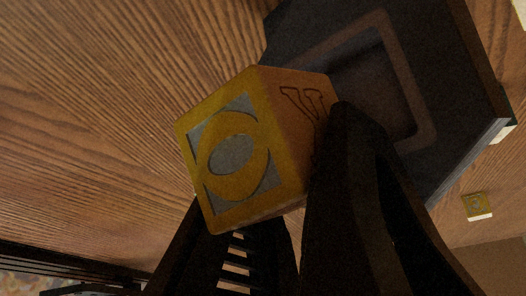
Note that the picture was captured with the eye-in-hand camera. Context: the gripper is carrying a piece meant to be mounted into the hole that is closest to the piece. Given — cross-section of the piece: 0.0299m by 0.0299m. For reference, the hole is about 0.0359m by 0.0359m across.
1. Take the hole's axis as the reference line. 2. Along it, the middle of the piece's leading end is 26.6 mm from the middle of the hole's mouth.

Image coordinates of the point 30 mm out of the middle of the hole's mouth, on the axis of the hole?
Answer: [295, 99]
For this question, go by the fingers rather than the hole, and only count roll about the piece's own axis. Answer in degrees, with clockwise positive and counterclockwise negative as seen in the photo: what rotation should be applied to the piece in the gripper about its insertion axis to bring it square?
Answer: +2°
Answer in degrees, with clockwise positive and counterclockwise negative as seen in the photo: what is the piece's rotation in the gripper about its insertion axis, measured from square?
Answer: -2°
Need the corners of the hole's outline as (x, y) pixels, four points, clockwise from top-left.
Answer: [285, 76], [375, 23], [420, 132], [320, 173]
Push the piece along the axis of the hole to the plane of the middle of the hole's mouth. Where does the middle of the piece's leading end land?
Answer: [348, 141]
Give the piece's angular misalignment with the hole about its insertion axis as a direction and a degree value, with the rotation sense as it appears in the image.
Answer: anticlockwise 3 deg
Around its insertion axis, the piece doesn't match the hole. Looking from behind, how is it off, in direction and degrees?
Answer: Counter-clockwise by 3°
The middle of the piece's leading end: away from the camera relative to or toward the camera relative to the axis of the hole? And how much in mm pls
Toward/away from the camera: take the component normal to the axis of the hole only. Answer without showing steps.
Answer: Toward, 0.5 mm
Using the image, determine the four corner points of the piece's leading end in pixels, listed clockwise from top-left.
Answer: [248, 121], [326, 71], [372, 177], [284, 215]
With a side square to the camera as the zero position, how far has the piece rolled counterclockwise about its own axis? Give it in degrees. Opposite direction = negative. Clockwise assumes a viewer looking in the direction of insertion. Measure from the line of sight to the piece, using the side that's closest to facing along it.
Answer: 19
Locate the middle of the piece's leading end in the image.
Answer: [304, 146]
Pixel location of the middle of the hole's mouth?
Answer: [346, 101]
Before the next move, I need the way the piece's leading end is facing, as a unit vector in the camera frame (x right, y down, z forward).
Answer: [0.62, -0.06, 0.79]
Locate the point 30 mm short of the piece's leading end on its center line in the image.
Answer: [231, 153]
